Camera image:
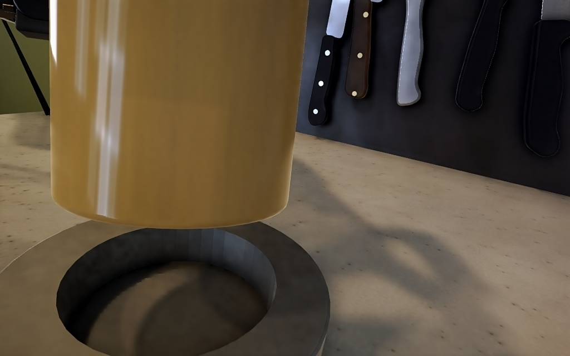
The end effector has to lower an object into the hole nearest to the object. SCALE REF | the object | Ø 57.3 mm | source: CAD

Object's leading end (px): (181, 196)
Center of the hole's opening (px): (177, 273)
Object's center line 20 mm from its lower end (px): (185, 121)
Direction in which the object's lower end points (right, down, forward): [-0.10, 0.98, 0.16]
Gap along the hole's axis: 25 mm
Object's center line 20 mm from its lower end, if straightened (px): (184, 123)
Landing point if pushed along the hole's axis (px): (178, 272)

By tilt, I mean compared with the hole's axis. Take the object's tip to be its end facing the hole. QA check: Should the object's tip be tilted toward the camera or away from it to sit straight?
The tip should be tilted 11° away from the camera.

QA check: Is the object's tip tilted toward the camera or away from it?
The tip is tilted 11° toward the camera.
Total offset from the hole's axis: 1 mm
